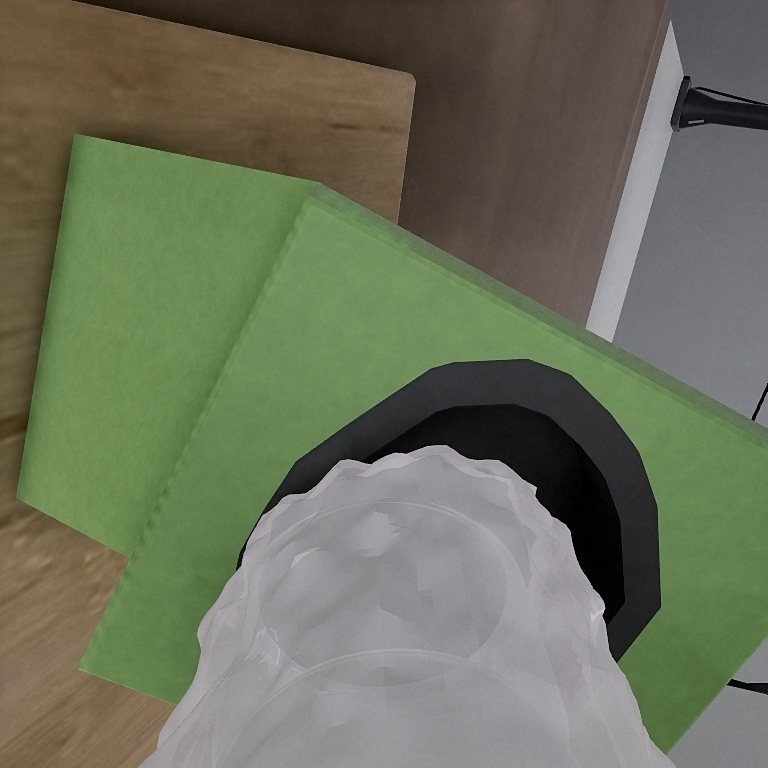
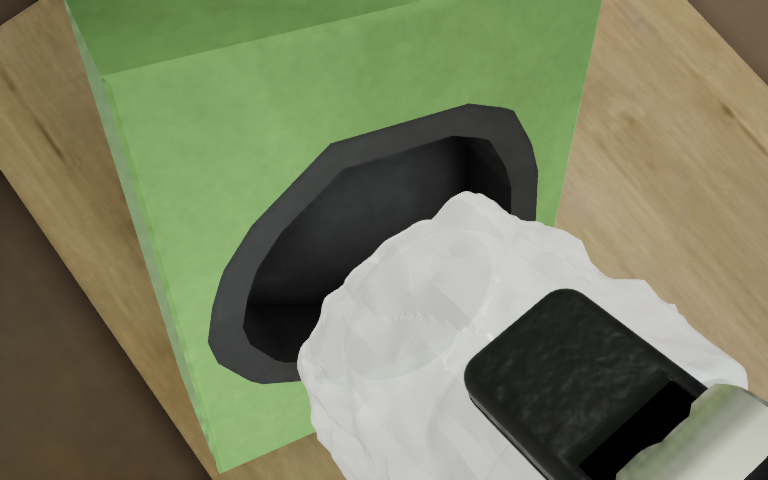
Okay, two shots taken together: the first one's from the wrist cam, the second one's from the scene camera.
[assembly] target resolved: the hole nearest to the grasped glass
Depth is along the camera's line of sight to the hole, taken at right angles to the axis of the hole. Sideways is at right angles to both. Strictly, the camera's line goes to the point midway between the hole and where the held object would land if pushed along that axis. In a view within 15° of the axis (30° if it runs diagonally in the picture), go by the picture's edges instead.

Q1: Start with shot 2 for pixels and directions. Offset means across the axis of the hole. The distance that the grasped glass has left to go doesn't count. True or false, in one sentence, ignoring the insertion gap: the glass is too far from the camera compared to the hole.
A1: True, it is too far from the camera.

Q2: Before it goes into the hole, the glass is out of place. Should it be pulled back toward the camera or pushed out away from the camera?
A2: Pulled back

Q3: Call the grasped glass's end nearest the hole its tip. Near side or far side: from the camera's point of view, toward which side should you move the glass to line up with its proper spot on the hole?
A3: Near side

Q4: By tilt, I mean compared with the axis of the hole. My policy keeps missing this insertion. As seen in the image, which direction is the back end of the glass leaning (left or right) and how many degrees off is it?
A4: Right, 7.0 degrees
